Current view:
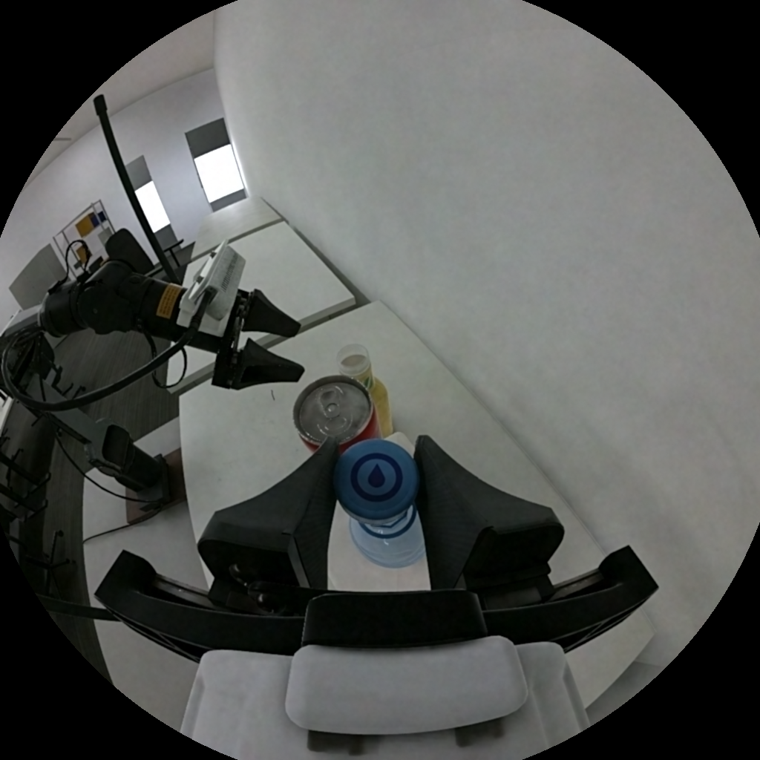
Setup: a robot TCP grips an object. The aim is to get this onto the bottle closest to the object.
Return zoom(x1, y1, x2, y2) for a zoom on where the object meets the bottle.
zoom(310, 430, 440, 560)
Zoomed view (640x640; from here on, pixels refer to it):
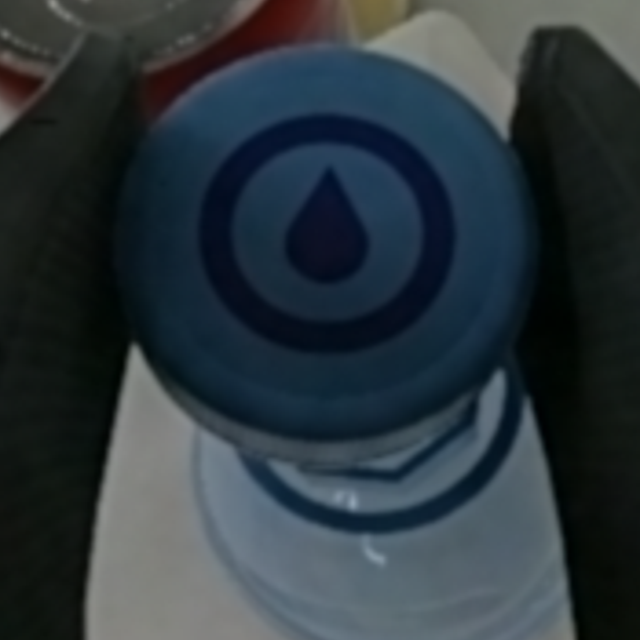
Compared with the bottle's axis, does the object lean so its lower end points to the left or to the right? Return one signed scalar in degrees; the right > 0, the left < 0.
-8
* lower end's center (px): (323, 277)
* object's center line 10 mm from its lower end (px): (326, 243)
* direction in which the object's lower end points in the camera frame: [-0.04, 0.59, 0.80]
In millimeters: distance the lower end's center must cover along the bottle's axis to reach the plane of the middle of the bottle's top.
Hard to tell when looking along the axis: probably 25 to 40 mm. A side view would help.
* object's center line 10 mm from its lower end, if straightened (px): (307, 240)
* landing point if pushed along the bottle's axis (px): (360, 363)
